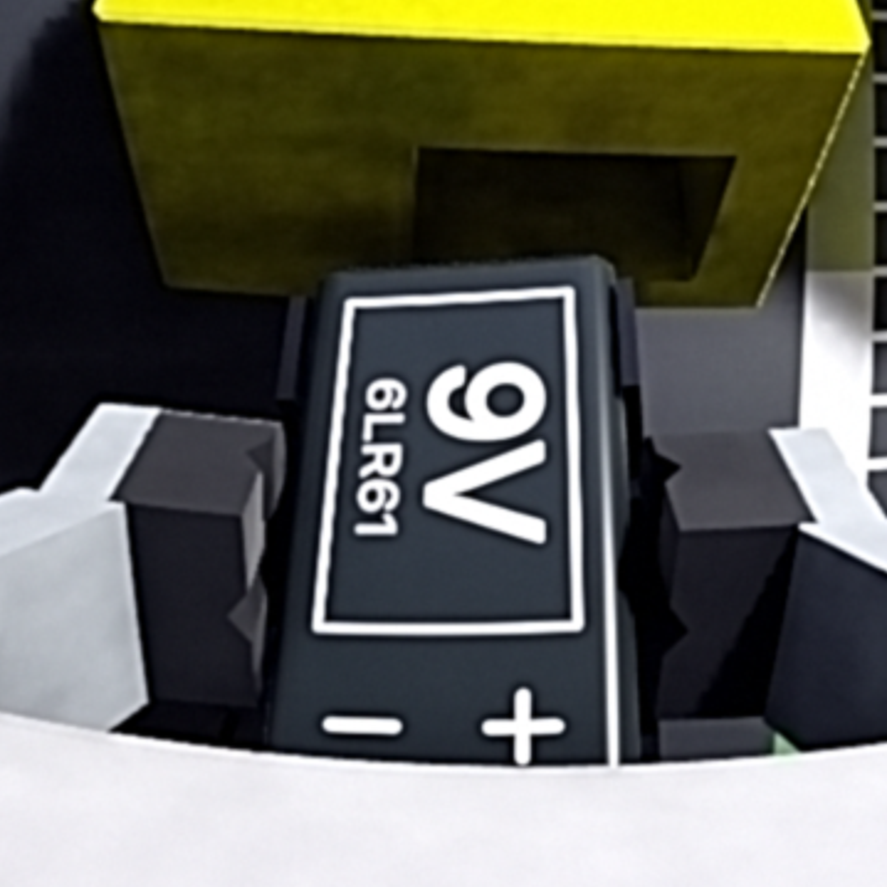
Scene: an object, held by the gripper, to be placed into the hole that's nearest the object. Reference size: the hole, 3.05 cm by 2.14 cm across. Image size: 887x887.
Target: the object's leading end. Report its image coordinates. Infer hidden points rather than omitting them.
(476, 306)

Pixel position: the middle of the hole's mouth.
(565, 221)

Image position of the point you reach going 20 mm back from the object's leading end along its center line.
(471, 507)

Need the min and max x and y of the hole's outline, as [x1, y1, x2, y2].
[411, 146, 737, 281]

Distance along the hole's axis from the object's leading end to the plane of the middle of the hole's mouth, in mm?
11.3 mm

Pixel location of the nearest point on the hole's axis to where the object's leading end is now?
(570, 316)

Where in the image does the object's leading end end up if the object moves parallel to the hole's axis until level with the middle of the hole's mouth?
(477, 210)

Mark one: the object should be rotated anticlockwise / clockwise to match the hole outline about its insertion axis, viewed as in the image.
clockwise

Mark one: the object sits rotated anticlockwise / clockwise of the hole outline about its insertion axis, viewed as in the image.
anticlockwise

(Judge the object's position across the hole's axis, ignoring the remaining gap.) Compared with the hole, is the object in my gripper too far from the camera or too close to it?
It's too close to the camera.

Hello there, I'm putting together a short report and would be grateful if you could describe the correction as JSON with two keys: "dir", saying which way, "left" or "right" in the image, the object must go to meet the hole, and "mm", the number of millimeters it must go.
{"dir": "right", "mm": 8.7}

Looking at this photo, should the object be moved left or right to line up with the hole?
It should be moved right.

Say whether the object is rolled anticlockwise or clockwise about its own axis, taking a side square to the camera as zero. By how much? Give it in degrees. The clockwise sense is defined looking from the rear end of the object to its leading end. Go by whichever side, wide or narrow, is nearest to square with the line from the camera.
9° anticlockwise

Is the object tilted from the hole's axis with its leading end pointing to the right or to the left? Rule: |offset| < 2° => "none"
none

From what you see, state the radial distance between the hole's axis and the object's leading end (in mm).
9.0
